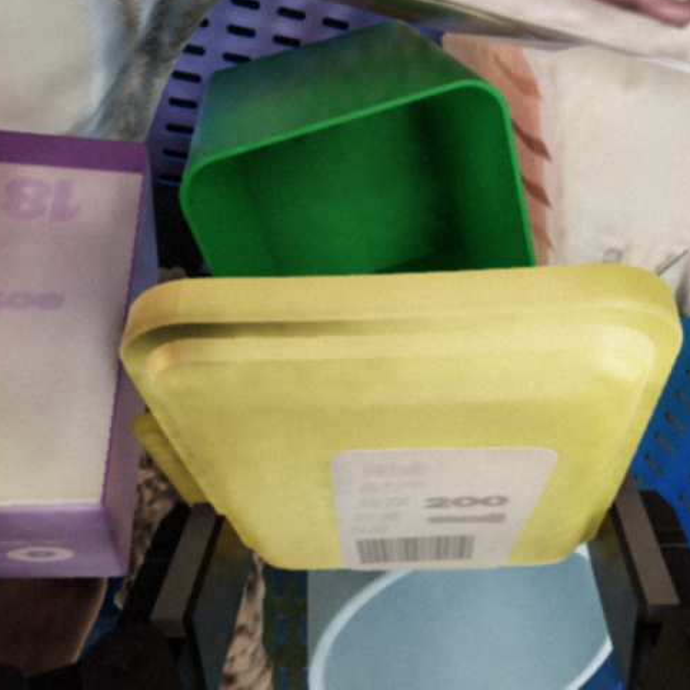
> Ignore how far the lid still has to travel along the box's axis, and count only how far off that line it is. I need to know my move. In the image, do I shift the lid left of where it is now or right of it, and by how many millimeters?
Right of it, 8.5 mm
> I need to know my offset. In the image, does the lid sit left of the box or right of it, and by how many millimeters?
Left of it, 8.5 mm
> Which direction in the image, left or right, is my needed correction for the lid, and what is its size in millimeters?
Right, 8.5 mm
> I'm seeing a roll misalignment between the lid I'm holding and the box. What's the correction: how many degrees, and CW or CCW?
8.5° CCW
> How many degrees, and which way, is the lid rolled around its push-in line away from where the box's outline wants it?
8.5° clockwise.
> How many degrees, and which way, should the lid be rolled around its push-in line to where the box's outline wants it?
8.5° counterclockwise.
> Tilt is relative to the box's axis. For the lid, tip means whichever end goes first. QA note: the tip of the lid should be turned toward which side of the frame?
Left
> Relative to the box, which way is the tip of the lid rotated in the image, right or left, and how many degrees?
Right, 17.3 degrees
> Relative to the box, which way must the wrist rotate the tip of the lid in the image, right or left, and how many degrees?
Left, 17.3 degrees
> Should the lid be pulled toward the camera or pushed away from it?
pushed
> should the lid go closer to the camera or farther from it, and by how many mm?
farther from the camera, 3.4 mm
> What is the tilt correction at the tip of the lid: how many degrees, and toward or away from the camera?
20.2° away from the camera
